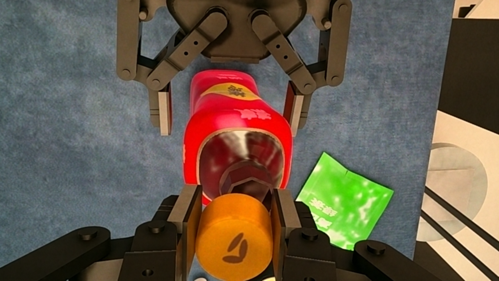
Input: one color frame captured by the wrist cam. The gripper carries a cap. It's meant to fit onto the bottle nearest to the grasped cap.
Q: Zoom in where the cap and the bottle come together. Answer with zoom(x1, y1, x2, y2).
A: zoom(150, 111, 320, 281)
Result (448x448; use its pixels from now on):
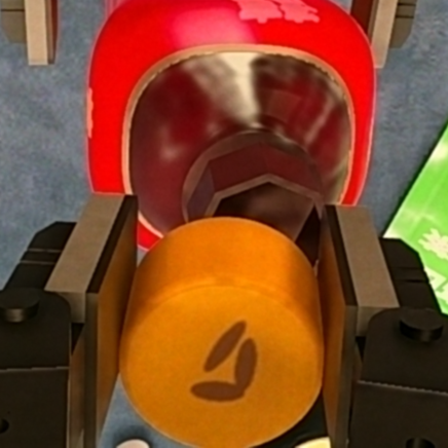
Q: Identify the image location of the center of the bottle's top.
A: (264, 240)
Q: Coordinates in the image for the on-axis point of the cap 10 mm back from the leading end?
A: (223, 337)
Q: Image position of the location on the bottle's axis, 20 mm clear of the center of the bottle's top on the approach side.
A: (281, 301)
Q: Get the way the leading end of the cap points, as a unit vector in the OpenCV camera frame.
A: [-0.01, -0.34, 0.94]
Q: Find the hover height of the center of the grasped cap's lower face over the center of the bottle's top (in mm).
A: 12.9
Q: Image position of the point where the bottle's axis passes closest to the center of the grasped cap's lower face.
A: (274, 278)
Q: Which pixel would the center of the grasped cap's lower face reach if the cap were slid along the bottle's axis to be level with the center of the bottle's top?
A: (218, 262)
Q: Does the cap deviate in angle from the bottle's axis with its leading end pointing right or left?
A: Right
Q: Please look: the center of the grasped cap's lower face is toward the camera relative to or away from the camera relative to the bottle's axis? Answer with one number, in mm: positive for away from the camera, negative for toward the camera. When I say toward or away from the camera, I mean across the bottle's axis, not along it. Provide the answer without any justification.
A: 2.0
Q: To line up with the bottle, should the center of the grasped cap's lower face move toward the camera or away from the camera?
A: Toward
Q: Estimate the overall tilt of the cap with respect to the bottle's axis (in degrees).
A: 7
